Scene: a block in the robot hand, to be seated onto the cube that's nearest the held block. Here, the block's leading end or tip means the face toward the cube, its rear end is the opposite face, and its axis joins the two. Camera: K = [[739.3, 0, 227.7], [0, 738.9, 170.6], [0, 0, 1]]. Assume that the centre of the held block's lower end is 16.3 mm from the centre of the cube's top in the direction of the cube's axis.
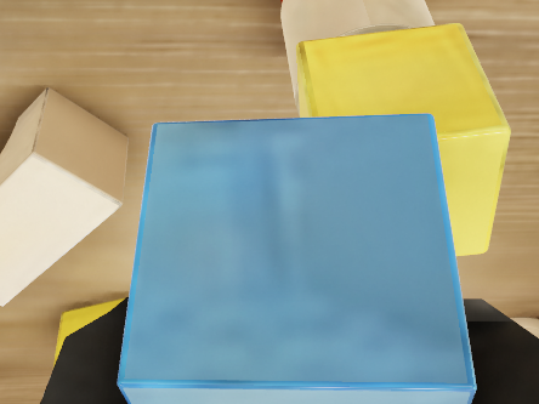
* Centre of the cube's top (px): [408, 207]
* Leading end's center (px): [300, 265]
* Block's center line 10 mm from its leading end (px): [300, 331]
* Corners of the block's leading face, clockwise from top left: [151, 120], [434, 111], [397, 358], [220, 357]
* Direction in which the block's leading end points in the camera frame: [0.06, -0.79, 0.62]
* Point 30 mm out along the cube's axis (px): [457, 372]
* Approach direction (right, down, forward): [-0.04, -0.69, 0.72]
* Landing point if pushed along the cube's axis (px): [288, 182]
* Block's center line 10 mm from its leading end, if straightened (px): [309, 325]
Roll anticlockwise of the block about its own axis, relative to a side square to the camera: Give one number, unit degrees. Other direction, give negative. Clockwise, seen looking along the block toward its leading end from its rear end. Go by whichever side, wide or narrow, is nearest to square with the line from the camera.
2
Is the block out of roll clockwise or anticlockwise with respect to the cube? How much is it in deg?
1° clockwise
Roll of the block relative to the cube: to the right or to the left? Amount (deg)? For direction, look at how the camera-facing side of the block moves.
1° right
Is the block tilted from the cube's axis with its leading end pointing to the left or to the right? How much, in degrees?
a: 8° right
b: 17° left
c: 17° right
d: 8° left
a
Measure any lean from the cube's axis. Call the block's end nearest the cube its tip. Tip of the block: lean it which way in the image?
Left
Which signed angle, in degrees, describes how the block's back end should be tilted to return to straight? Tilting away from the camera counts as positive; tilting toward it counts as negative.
-6°
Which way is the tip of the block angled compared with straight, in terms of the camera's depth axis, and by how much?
Toward the camera, 6°
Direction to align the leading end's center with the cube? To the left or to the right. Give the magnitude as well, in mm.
17.4 mm right
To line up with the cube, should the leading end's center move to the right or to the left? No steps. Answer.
Right
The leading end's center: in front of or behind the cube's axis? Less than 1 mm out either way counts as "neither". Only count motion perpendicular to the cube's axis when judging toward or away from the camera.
In front
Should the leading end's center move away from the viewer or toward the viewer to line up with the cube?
Away
